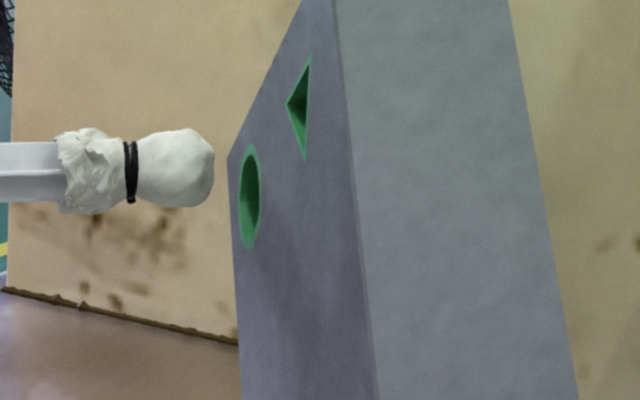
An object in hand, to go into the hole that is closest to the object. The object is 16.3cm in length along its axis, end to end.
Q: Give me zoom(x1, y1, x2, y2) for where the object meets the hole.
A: zoom(0, 0, 380, 380)
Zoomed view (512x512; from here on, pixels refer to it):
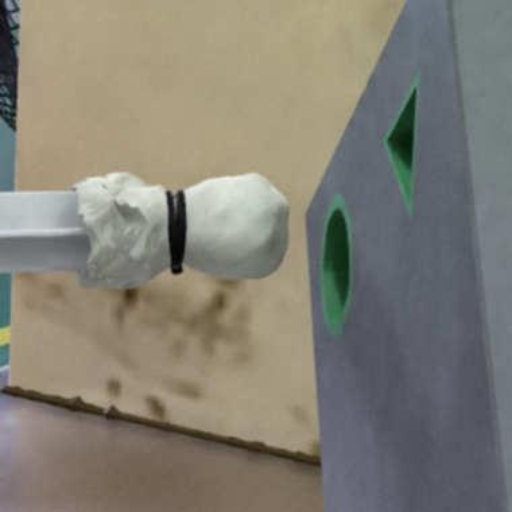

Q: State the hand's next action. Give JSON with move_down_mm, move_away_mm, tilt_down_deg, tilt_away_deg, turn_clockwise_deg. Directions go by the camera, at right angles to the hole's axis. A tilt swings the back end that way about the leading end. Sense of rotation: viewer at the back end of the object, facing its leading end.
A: {"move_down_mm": 6.6, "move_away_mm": -9.8, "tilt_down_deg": -3, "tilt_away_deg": 0, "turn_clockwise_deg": 0}
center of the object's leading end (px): (287, 228)
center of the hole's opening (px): (335, 266)
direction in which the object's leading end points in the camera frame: [0.96, -0.03, 0.28]
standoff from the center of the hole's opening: 7 mm
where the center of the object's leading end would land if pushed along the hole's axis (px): (324, 229)
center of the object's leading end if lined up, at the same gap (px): (297, 265)
